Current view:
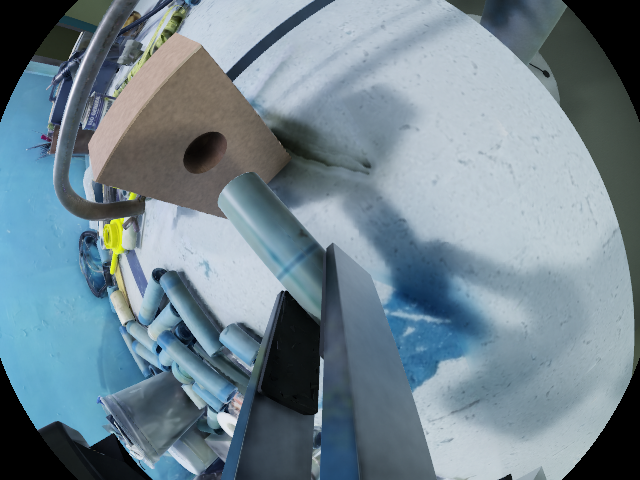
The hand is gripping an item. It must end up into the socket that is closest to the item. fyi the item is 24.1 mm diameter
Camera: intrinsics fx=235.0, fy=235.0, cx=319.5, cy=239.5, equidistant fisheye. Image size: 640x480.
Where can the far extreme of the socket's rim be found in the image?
(215, 165)
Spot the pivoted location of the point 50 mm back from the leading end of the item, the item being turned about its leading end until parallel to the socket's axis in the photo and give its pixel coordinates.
(307, 268)
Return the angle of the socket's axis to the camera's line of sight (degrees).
45°
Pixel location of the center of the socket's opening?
(205, 153)
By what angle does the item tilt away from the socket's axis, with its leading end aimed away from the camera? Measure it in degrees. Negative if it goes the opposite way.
-6
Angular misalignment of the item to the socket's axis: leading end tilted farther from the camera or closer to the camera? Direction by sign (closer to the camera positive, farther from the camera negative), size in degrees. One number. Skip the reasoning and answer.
6
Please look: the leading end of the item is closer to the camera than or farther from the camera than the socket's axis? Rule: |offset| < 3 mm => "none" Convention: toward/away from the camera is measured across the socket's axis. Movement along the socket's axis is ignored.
farther
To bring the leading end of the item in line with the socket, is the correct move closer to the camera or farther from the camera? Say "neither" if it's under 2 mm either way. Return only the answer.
closer
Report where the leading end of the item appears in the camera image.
(238, 190)
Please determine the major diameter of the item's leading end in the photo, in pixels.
50 px
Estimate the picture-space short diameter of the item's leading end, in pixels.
22 px
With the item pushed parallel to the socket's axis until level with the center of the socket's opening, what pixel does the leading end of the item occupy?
(213, 161)
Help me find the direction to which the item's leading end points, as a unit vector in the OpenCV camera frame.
[-0.67, -0.74, 0.08]
